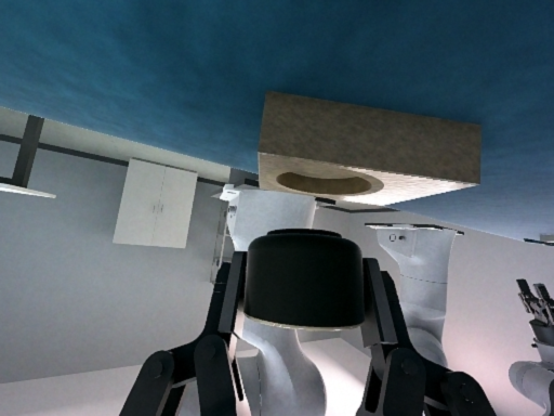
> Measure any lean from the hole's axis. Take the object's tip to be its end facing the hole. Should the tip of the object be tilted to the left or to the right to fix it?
The tip should be tilted to the right.
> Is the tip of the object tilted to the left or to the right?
The tip is tilted to the left.
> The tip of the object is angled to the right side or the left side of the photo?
It is angled to the left side.
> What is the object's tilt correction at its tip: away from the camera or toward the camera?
The tip needs 9° toward the camera.
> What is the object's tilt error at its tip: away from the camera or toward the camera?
The tip is off by 9° away from the camera.
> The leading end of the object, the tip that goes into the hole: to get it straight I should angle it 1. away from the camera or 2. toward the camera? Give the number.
2
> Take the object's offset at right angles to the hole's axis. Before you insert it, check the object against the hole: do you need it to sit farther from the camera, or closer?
Farther
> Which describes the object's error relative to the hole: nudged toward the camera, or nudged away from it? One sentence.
It's nudged toward the camera.
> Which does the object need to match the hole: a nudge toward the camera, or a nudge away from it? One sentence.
It needs a nudge away from the camera.
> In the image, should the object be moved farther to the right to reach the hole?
Yes
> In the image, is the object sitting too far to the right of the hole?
No
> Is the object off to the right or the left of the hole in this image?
The left
